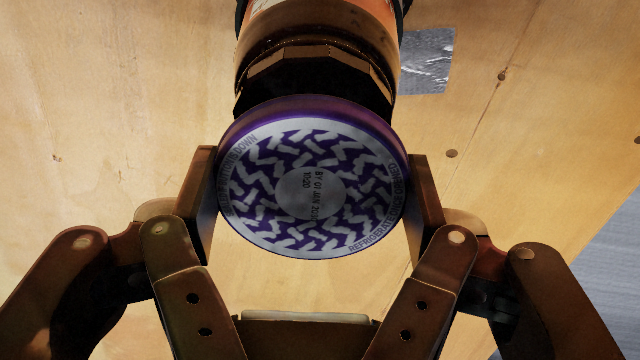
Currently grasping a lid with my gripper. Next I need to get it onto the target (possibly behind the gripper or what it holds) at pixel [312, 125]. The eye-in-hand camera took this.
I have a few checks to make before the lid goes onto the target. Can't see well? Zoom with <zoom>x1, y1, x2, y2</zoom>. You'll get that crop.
<zoom>130, 0, 480, 350</zoom>
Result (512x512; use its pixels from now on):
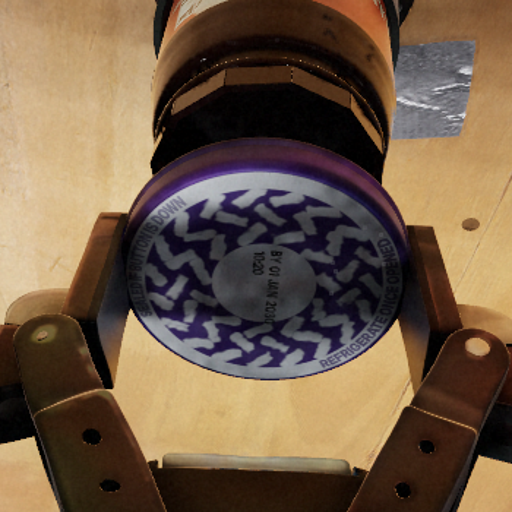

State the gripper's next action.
Swing the lid's tail end 4 deg away from the camera, pivoting on its leading end. Move the lid 1.0 mm left and 2.4 mm towards the camera. Then slide it straight on.
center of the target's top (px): [266, 183]
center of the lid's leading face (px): [265, 259]
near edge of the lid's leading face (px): [274, 135]
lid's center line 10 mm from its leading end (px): [263, 288]
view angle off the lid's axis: 40 deg
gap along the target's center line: 25.5 mm
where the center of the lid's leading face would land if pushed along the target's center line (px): [270, 191]
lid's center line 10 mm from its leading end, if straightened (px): [263, 290]
